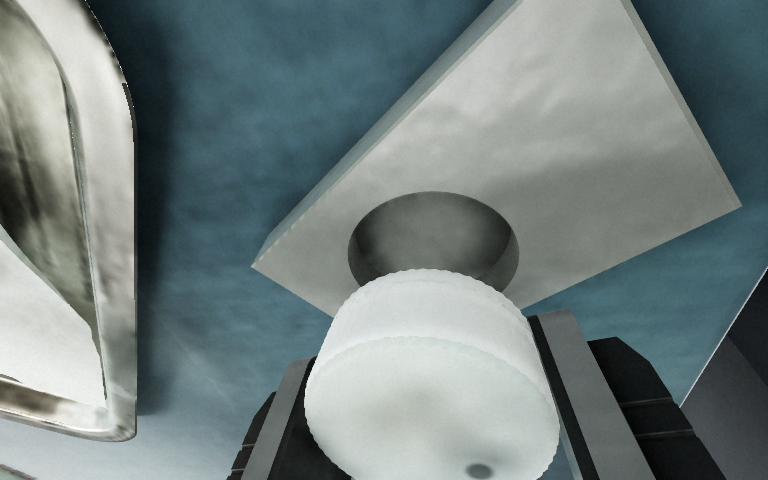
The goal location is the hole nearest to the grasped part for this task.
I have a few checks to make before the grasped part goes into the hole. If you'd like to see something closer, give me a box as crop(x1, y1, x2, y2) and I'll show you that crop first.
crop(210, 50, 640, 480)
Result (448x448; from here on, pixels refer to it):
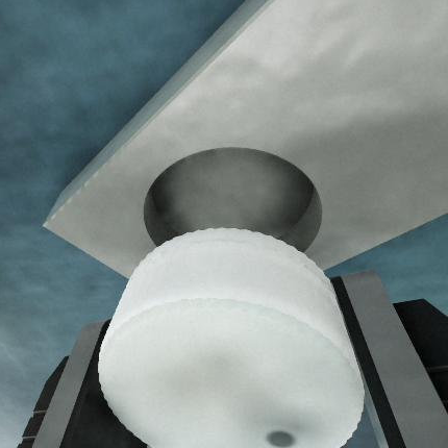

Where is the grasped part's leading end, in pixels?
(228, 316)

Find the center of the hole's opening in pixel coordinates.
(229, 222)

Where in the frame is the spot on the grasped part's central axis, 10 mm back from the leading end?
(225, 359)

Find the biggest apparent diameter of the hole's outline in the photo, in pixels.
178

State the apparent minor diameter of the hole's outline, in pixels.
130

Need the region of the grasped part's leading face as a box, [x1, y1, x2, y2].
[126, 225, 340, 388]

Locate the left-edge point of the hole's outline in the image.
(144, 221)

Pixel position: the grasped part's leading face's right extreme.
(340, 325)

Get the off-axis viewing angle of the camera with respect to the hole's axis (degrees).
44

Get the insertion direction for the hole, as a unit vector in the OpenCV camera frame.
[0.10, -0.64, 0.76]

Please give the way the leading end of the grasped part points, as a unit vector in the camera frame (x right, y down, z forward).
[0.16, -0.44, 0.88]

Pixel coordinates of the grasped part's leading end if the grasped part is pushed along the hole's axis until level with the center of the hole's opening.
(228, 232)

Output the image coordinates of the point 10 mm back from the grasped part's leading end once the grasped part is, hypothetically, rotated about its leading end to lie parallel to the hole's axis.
(228, 368)

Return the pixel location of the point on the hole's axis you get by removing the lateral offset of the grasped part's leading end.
(230, 307)

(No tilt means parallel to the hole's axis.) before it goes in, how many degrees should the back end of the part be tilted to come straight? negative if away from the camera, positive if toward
-14°

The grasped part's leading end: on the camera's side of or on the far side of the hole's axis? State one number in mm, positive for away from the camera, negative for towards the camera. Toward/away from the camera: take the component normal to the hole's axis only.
3

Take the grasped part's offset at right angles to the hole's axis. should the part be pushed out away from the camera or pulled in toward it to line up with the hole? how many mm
pulled in toward the camera, 3 mm

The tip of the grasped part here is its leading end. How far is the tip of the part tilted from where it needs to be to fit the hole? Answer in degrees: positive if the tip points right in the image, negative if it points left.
+3°
